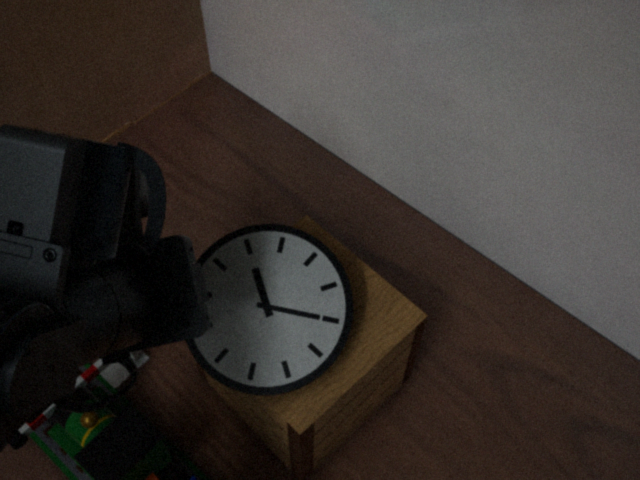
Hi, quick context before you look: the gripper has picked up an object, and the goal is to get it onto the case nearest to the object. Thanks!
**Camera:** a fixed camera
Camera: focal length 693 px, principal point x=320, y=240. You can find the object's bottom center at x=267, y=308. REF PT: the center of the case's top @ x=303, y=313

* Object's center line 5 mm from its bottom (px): x=267, y=307
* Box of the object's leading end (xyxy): [182, 226, 353, 395]
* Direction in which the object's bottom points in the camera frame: [0.01, 0.27, 0.96]
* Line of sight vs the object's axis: 11.3 degrees
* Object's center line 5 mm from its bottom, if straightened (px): x=267, y=305
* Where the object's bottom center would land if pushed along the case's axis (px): x=269, y=322

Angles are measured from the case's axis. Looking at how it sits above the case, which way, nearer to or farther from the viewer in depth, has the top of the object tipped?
Toward the viewer

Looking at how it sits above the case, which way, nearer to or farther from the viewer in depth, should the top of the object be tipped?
Away from the viewer

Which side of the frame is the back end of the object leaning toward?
Left

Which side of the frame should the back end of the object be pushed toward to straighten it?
Right

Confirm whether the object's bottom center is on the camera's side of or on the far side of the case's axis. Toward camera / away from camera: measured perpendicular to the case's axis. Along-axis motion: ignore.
Camera's side
